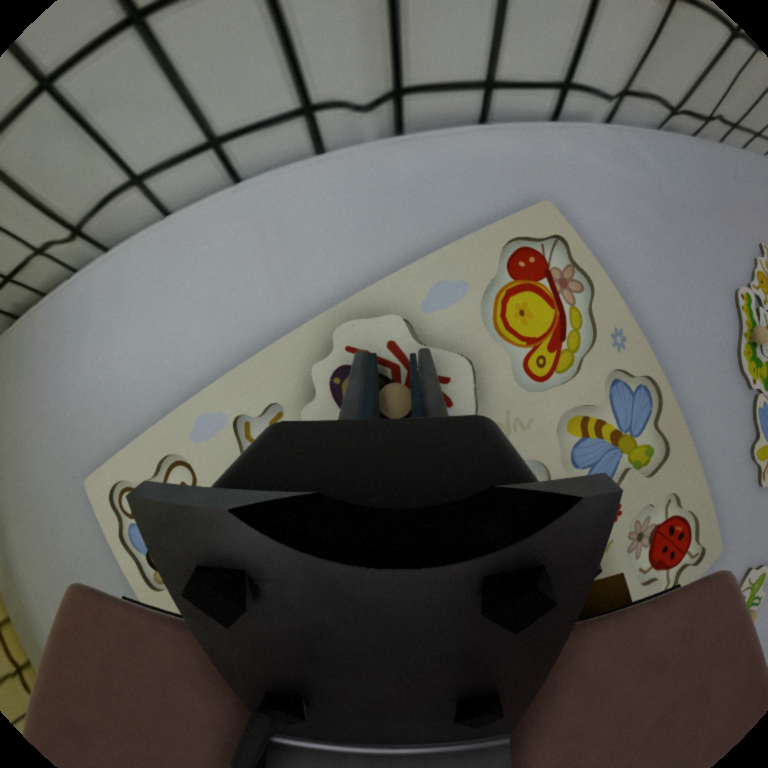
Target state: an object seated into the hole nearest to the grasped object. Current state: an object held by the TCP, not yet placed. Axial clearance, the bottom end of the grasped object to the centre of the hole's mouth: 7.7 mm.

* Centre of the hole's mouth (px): [397, 396]
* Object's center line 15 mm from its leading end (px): [387, 398]
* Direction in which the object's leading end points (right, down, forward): [0.05, 0.09, 1.00]
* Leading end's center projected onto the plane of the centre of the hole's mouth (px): [389, 401]
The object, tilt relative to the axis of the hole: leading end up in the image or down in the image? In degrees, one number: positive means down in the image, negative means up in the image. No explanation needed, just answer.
-1
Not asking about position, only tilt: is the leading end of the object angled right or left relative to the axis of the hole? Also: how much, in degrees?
Left, 1°
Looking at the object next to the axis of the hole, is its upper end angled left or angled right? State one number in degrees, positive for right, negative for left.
1
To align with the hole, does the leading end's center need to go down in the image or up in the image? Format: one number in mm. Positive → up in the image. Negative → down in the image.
1.9
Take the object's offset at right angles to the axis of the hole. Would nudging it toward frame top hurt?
No
